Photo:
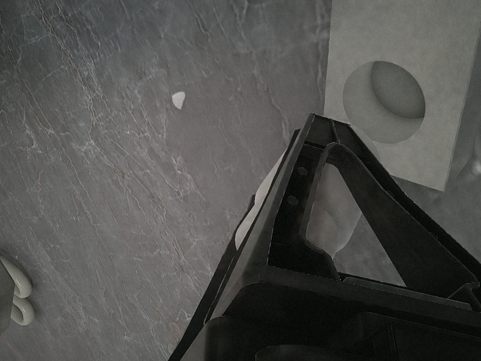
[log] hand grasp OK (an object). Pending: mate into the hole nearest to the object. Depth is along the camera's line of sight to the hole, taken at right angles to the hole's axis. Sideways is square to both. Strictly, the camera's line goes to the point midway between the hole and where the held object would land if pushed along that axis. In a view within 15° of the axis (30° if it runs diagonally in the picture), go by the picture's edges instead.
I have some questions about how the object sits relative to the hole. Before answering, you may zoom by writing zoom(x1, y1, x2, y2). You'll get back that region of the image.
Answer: zoom(220, 20, 440, 240)
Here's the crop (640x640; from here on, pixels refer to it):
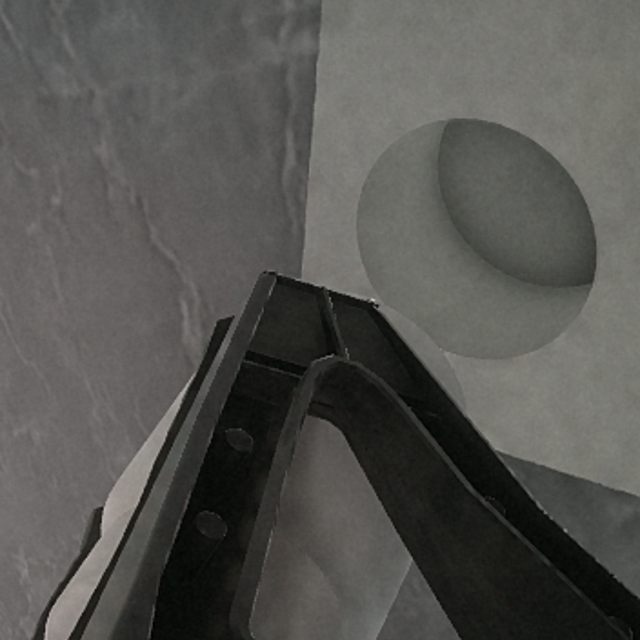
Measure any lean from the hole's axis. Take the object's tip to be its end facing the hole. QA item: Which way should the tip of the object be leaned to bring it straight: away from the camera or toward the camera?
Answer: The tip should be leaned 2° toward the camera.
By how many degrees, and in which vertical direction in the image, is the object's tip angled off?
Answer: 11° up
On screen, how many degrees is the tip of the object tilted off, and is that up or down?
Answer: 11°, up
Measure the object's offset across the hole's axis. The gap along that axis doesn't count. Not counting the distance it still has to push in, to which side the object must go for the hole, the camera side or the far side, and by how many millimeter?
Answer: To the camera side, 4 mm.
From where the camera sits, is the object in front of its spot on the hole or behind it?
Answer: behind
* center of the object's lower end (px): [340, 395]
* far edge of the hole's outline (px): [391, 313]
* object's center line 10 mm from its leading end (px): [312, 443]
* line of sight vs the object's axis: 37°
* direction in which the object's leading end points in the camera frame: [0.43, -0.56, 0.71]
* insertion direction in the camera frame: [0.58, -0.44, 0.68]
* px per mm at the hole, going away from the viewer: 7.0
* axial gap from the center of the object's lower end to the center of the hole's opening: 36 mm
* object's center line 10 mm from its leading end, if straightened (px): [298, 433]
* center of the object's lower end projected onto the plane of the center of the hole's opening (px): [469, 279]
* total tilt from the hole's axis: 11°
